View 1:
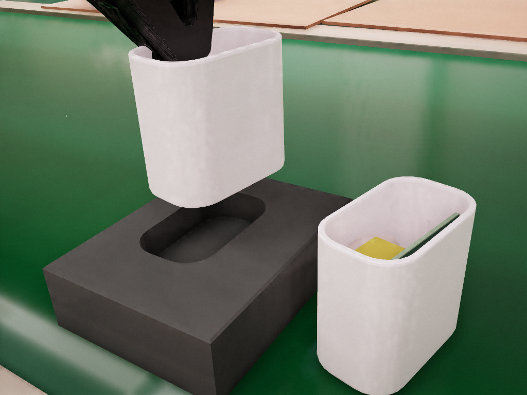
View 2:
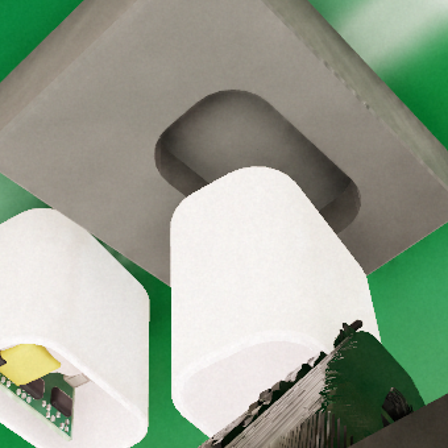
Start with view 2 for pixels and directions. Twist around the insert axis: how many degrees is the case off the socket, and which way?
10°, clockwise

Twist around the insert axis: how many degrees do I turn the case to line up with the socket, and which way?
10°, counterclockwise

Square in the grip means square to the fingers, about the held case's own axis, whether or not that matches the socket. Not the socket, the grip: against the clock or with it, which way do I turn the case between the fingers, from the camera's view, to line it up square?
against

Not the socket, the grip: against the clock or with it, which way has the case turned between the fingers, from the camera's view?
with

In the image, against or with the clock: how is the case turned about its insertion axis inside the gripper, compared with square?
with the clock

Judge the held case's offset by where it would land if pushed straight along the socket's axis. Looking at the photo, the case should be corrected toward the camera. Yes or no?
Yes

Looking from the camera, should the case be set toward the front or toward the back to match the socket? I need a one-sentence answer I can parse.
It should be set toward the front.

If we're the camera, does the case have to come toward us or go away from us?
toward us
